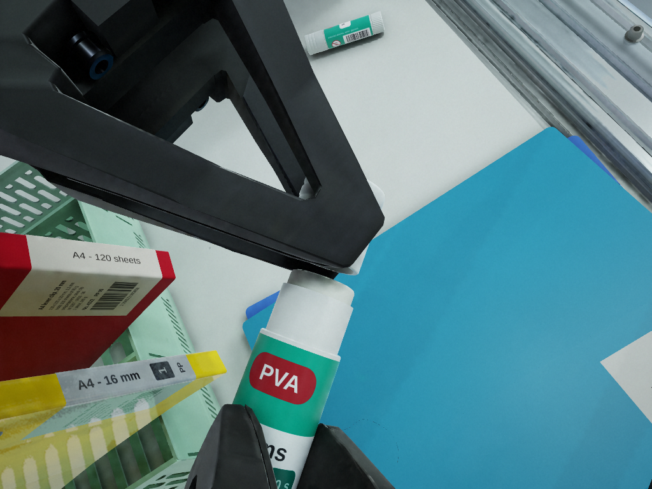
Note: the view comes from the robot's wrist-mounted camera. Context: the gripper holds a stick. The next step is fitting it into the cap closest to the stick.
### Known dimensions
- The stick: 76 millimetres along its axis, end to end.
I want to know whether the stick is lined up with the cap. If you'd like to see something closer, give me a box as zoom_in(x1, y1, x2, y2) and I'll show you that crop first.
zoom_in(210, 210, 460, 460)
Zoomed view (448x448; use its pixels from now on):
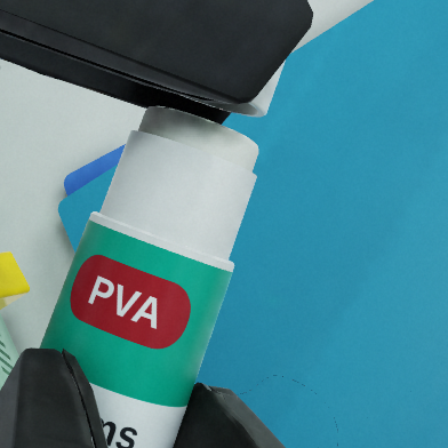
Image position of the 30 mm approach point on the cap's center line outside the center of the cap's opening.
x=110, y=313
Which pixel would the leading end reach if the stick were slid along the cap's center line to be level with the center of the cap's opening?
x=214, y=97
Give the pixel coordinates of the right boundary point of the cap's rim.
x=258, y=113
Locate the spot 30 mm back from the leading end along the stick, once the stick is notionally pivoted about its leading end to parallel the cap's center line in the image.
x=120, y=351
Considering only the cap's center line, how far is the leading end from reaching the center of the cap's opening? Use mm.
4 mm
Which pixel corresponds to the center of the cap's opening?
x=194, y=89
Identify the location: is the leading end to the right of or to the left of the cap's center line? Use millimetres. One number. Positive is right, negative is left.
3
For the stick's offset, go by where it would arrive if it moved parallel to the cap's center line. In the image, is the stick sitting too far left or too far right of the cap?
Right
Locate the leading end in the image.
x=204, y=125
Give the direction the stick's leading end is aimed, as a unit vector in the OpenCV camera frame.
[0.34, -0.92, 0.19]
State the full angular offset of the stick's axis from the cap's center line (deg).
0 degrees
